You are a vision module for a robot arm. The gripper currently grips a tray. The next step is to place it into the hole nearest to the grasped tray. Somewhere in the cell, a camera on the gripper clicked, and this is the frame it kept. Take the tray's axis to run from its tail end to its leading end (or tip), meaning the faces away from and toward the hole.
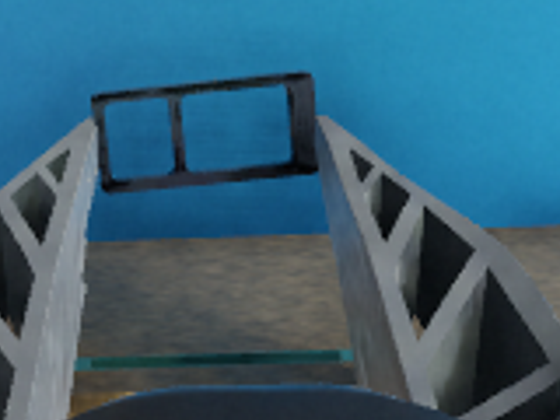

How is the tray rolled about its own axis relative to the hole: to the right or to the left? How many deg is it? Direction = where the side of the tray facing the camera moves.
9° right
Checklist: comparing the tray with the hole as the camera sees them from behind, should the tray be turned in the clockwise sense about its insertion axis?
Yes
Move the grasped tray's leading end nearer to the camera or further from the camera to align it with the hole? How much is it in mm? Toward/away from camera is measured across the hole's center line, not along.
13.1 mm nearer
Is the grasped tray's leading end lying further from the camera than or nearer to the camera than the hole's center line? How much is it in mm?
13.1 mm further
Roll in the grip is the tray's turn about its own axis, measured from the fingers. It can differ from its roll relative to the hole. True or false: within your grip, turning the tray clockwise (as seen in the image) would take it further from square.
False
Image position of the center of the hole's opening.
(215, 359)
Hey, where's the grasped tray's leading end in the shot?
(211, 182)
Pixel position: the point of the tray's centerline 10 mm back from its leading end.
(207, 111)
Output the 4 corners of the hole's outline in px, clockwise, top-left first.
(91, 358), (340, 350), (342, 360), (89, 369)
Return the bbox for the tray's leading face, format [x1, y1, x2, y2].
[100, 170, 320, 195]
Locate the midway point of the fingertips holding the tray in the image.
(206, 130)
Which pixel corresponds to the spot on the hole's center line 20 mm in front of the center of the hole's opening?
(209, 206)
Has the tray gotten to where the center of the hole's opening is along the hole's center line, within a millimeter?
No
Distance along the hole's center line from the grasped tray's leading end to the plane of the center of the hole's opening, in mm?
18.6 mm
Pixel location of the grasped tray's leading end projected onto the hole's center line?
(209, 217)
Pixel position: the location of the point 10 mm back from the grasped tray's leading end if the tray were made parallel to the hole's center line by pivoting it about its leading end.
(208, 110)
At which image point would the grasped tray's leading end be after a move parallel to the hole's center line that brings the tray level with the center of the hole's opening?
(216, 315)
